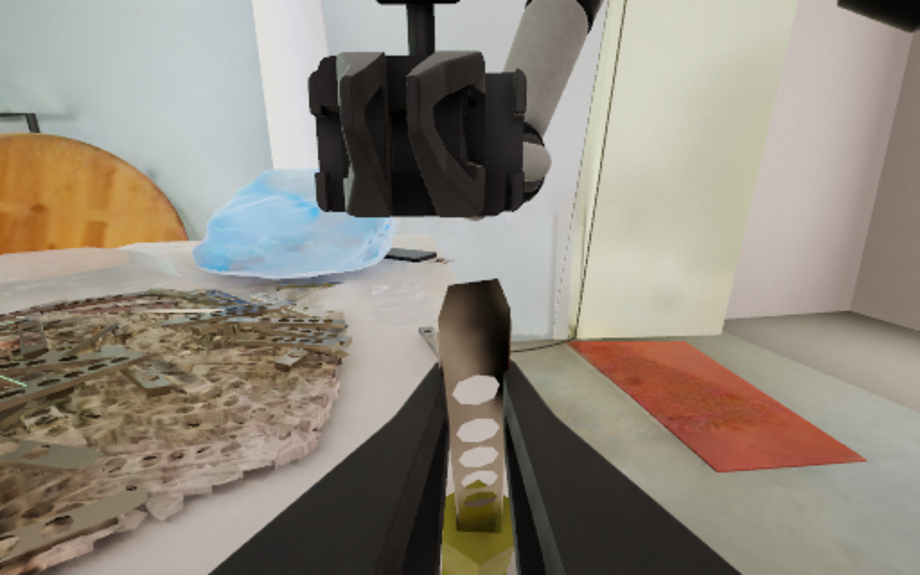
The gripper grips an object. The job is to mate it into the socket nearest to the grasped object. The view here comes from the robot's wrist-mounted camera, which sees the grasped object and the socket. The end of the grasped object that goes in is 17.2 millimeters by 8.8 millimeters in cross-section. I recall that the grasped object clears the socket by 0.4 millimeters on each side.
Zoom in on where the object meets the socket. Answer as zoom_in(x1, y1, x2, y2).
zoom_in(400, 380, 580, 560)
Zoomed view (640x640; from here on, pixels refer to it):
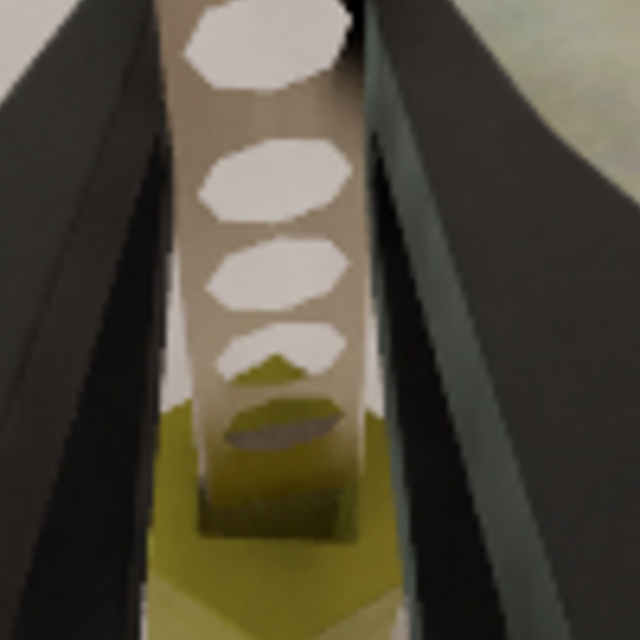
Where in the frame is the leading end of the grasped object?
(278, 462)
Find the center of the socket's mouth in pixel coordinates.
(277, 493)
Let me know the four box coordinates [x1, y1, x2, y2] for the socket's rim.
[194, 445, 361, 543]
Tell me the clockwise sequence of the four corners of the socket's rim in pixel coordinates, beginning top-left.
(197, 445), (357, 452), (361, 543), (194, 536)
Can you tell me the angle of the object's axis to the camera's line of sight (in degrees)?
23°
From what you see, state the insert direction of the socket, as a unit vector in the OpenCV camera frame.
[-0.03, 0.77, 0.64]
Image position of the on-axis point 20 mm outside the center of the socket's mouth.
(289, 412)
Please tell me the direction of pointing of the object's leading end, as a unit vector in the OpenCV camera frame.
[0.05, 0.78, 0.63]
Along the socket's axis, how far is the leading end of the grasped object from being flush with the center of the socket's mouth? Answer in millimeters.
3 mm
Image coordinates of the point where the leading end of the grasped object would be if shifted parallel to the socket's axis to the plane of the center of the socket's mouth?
(276, 476)
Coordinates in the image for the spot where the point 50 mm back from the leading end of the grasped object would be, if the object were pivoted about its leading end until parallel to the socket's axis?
(311, 222)
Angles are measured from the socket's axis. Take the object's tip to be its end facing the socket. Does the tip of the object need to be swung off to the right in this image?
No.
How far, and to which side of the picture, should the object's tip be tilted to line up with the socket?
5° to the left
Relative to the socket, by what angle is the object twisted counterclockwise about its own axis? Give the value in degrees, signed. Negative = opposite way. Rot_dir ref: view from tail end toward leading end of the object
11
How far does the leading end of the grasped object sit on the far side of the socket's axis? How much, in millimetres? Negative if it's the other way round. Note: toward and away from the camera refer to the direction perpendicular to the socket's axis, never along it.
2
